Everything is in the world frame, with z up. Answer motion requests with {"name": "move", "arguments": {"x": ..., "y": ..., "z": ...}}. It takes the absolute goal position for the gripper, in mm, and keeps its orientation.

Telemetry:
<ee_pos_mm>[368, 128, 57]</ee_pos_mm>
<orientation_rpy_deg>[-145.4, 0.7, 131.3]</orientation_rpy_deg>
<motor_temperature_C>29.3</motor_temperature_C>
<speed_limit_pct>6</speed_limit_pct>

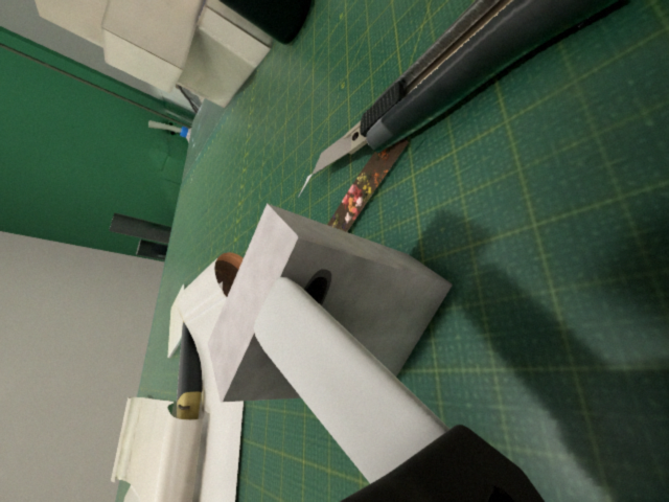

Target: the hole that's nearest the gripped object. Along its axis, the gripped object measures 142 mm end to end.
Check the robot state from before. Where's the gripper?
[368, 128, 57]
